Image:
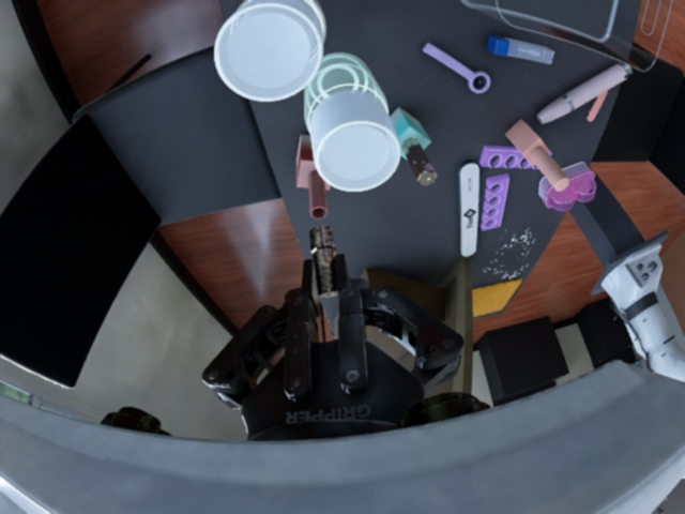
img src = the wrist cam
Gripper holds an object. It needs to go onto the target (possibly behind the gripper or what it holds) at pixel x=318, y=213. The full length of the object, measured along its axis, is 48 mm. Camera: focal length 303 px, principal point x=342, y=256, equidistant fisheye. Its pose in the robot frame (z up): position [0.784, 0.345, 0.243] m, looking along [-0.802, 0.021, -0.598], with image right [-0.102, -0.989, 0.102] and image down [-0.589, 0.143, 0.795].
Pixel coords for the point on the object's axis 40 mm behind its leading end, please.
x=328, y=283

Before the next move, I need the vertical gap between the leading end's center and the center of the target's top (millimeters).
9.9 mm

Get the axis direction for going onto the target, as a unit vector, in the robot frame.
[0.00, 0.00, -1.00]

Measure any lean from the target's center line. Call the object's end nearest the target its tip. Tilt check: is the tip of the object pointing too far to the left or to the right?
left

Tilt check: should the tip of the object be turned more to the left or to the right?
right

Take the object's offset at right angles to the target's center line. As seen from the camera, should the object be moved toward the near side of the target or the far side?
near

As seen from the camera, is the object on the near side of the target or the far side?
far

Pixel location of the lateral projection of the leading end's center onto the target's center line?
x=319, y=222

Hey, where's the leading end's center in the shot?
x=320, y=230

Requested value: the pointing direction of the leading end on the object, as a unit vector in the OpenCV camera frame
[-0.16, -0.92, 0.36]

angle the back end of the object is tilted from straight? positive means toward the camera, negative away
-15.6°

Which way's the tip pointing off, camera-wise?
Toward the camera.

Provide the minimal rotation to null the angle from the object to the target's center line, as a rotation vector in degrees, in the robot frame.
[-2, 16, 0]

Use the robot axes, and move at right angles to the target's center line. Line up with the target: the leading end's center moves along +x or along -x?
+x

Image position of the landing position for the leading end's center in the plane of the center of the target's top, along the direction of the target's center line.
x=320, y=221

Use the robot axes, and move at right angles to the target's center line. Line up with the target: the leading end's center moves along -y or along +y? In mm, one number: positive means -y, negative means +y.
0.5
